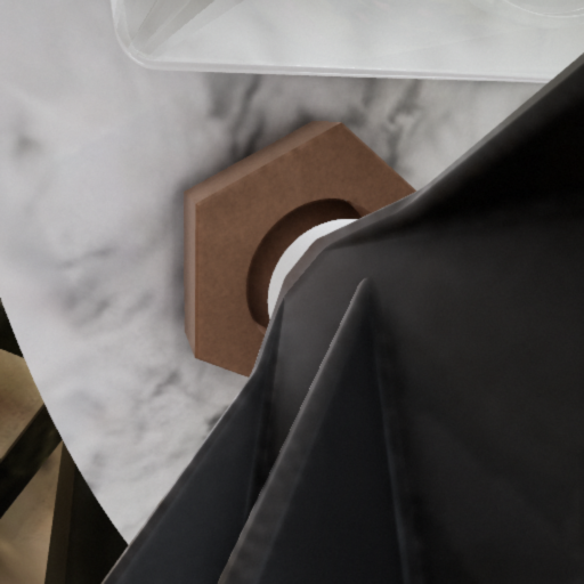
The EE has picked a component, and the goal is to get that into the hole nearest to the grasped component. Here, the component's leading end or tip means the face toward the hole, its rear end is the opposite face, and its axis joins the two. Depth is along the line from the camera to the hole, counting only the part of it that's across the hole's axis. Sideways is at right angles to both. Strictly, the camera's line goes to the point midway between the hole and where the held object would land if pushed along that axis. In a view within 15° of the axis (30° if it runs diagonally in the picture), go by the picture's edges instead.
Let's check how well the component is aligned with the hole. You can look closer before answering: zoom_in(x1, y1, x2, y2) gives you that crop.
zoom_in(200, 150, 450, 400)
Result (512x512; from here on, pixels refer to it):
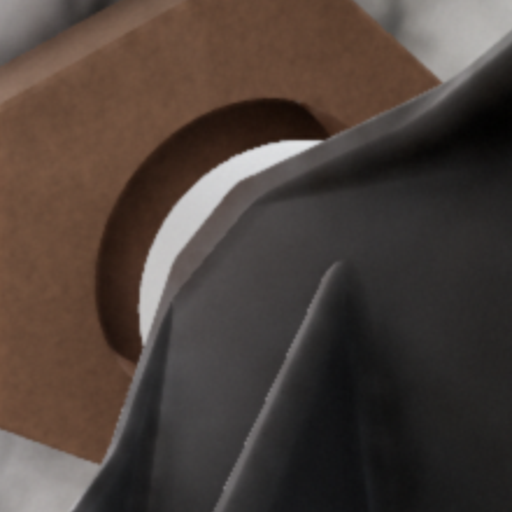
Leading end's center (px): (290, 297)
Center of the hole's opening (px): (251, 263)
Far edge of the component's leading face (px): (396, 378)
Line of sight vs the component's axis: 25°
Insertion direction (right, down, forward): [-0.40, -0.37, 0.84]
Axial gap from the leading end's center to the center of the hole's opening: 11.5 mm
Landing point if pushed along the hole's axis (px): (252, 268)

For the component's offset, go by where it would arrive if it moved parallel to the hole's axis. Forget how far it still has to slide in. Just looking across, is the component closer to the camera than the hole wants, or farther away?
farther away

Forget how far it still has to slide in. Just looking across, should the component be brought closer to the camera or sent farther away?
closer

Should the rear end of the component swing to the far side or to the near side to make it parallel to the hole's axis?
Far side

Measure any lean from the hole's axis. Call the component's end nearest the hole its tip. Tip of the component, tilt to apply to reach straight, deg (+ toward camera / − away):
14°
